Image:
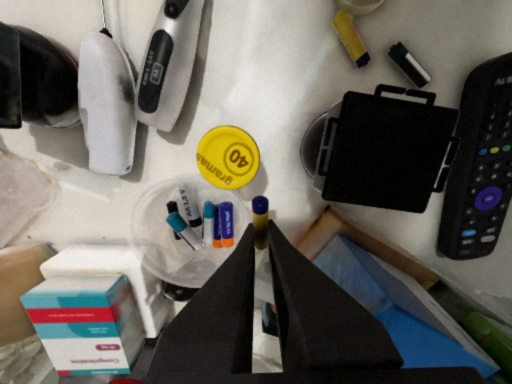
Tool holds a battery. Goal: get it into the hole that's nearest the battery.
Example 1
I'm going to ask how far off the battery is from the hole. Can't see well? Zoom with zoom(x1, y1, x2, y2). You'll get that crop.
zoom(210, 190, 320, 300)
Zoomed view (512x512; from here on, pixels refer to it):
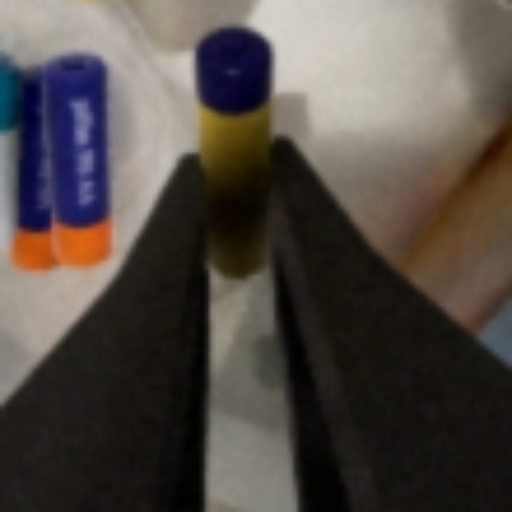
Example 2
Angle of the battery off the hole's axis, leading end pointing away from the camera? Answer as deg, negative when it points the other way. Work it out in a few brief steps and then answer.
Leading end at (238, 254)
30 mm back along its center line: (234, 111)
If it were straight, that would be at (234, 103)
The difference has a component of 8.1 px towards the camera
At about 5.06 px/mm, that's 8.1 / 5.06 = 1.6 mm
Its tail end leans asin(1.6 / 30) = 3° that way, so its leading end points away from the camera
Answer: 3
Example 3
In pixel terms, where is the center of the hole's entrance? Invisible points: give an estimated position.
(277, 360)
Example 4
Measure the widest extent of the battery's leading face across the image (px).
65 px
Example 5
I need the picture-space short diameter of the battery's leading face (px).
54 px
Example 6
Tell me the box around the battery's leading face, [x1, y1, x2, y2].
[206, 227, 270, 282]
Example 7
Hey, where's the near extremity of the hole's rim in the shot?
(277, 390)
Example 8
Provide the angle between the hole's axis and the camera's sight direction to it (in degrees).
32 degrees
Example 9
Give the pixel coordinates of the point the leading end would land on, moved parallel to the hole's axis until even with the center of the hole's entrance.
(241, 362)
